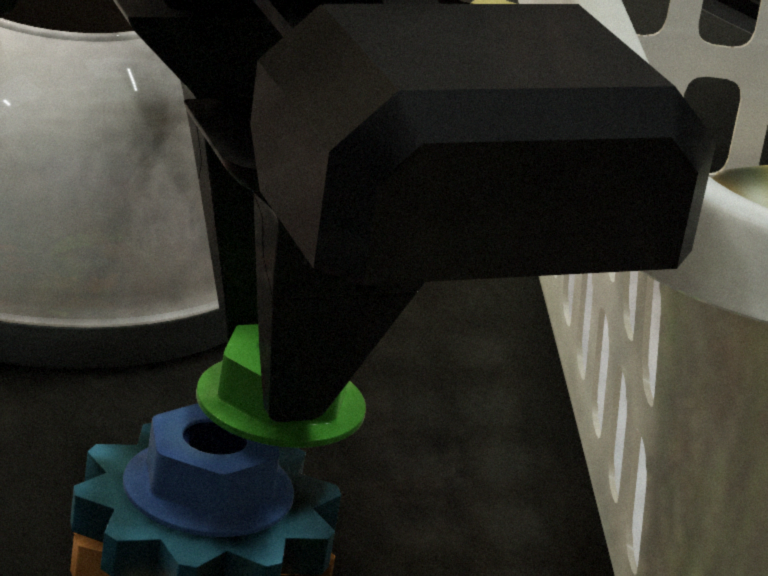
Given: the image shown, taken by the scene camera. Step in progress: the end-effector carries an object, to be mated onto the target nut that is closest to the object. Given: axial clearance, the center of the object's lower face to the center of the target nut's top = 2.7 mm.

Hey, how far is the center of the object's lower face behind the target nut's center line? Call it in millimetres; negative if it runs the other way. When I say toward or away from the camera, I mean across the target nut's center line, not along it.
+11.2

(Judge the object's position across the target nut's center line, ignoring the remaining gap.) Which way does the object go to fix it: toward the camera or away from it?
Toward the camera, 11.2 mm.

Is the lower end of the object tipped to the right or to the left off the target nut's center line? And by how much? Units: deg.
0 degrees
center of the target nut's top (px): (215, 436)
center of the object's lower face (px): (280, 404)
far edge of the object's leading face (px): (285, 363)
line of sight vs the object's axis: 60 degrees
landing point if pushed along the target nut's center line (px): (278, 415)
